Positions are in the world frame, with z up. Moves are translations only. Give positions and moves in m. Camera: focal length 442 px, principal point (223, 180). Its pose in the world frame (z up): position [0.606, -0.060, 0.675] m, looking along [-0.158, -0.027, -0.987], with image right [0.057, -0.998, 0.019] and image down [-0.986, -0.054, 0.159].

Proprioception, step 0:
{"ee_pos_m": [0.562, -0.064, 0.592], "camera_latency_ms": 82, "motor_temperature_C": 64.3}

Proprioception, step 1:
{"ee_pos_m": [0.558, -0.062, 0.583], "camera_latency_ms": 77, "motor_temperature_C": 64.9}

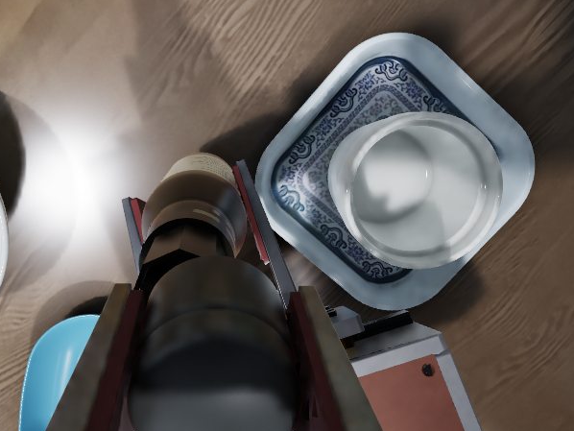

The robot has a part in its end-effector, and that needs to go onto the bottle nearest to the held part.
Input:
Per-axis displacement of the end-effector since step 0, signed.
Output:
[-0.004, 0.002, -0.009]
